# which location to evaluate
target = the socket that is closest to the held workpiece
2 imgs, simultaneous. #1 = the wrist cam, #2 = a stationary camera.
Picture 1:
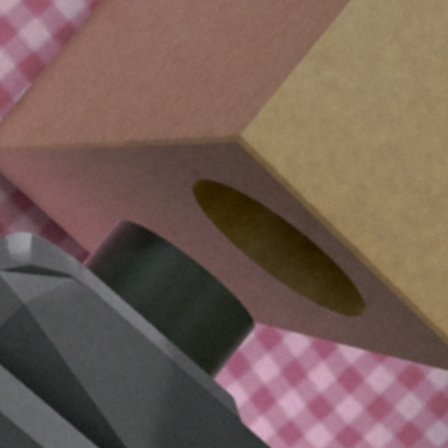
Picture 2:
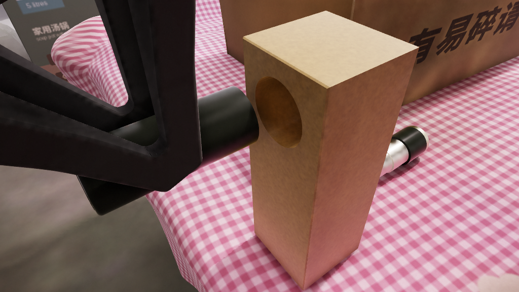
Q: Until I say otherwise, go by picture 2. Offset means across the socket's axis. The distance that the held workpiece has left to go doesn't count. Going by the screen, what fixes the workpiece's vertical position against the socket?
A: Bring it lower
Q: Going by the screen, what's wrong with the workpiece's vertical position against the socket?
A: It's high
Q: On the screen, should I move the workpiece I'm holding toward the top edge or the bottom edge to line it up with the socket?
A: bottom
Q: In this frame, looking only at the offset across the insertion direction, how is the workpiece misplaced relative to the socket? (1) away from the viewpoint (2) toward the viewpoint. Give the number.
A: 1
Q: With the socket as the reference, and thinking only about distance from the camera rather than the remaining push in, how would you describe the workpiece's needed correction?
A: Closer to the camera
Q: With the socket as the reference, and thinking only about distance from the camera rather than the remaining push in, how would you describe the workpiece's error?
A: Further from the camera than the target
